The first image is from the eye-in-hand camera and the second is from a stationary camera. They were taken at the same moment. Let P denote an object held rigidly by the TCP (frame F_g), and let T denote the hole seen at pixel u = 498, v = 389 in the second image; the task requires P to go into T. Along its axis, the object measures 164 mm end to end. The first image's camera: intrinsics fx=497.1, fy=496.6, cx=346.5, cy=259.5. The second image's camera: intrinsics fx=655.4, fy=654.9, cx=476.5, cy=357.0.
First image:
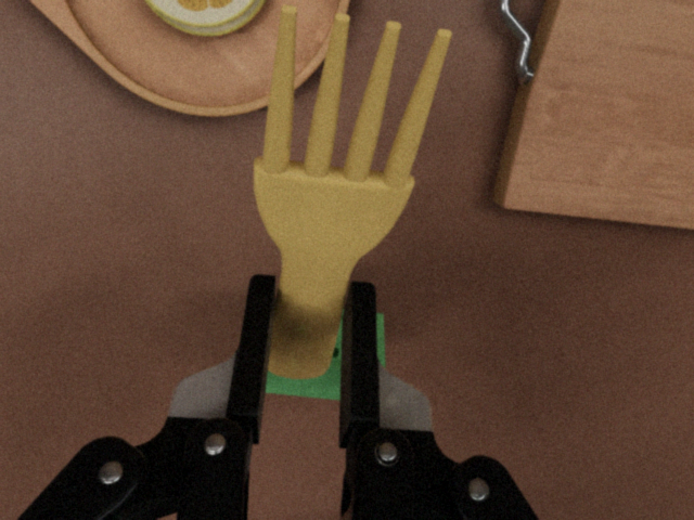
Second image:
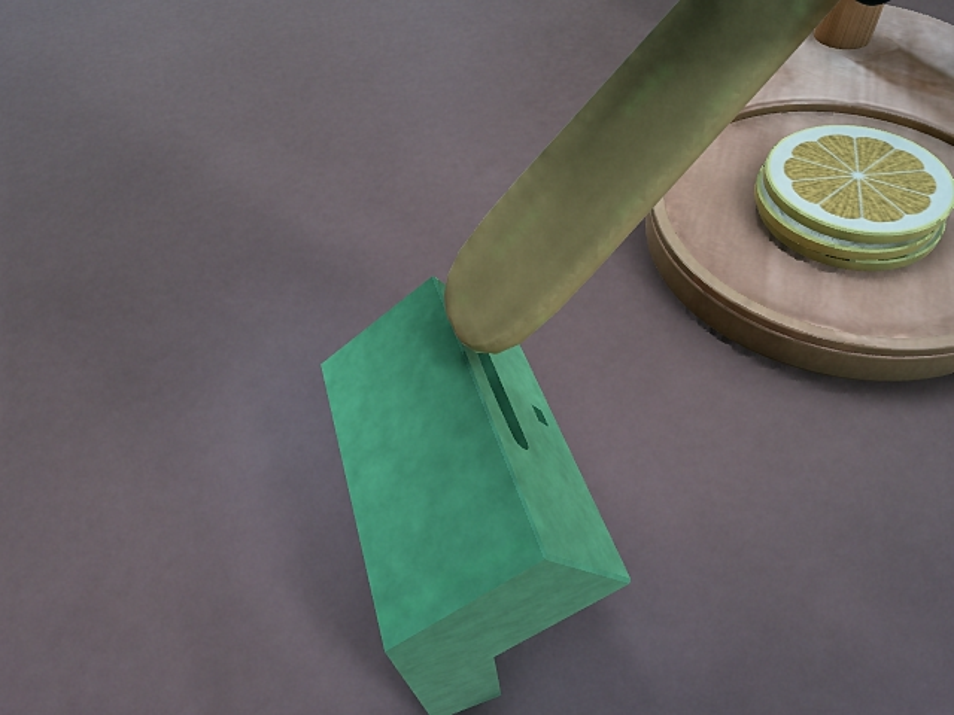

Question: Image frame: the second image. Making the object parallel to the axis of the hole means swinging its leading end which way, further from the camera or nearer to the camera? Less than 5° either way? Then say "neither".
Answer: Nearer
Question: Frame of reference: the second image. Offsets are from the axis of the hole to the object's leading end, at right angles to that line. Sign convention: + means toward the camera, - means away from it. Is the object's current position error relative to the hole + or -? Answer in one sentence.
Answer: The error is +.
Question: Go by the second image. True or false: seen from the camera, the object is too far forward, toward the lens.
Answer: True
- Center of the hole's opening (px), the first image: x=310, y=349
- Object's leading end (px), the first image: x=295, y=375
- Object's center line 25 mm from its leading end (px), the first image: x=299, y=357
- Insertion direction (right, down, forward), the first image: [-0.22, 0.61, 0.76]
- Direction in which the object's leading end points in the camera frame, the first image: [-0.15, 0.46, 0.88]
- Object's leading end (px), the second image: x=454, y=329
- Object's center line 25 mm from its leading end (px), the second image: x=555, y=218
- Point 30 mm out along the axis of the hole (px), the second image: x=639, y=291
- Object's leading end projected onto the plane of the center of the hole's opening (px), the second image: x=444, y=336
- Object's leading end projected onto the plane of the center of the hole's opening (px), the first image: x=294, y=377
